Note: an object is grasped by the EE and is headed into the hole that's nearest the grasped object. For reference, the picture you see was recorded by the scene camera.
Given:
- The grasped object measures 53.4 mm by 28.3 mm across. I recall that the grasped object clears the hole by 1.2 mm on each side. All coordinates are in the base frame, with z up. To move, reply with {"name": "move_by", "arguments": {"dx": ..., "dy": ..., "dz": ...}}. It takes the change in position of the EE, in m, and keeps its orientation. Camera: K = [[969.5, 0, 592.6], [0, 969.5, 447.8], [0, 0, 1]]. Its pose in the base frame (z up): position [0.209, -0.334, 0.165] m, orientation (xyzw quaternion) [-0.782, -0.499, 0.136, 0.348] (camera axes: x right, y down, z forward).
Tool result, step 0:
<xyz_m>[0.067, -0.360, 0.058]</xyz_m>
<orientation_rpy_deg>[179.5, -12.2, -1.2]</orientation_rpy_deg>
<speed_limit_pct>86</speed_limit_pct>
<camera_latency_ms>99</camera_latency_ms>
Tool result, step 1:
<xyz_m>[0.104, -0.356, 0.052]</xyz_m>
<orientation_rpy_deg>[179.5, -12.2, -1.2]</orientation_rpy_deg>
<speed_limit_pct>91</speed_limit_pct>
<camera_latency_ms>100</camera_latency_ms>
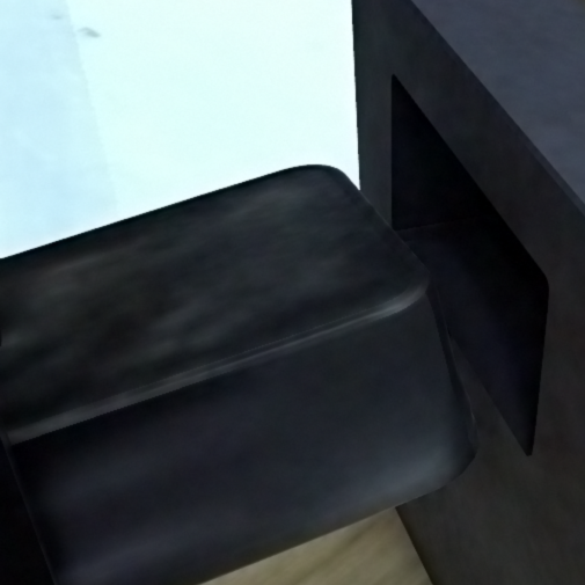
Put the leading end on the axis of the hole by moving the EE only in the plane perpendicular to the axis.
{"name": "move_by", "arguments": {"dx": 0.001, "dy": 0.000, "dz": 0.006}}

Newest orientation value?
[179.5, -12.2, -1.2]
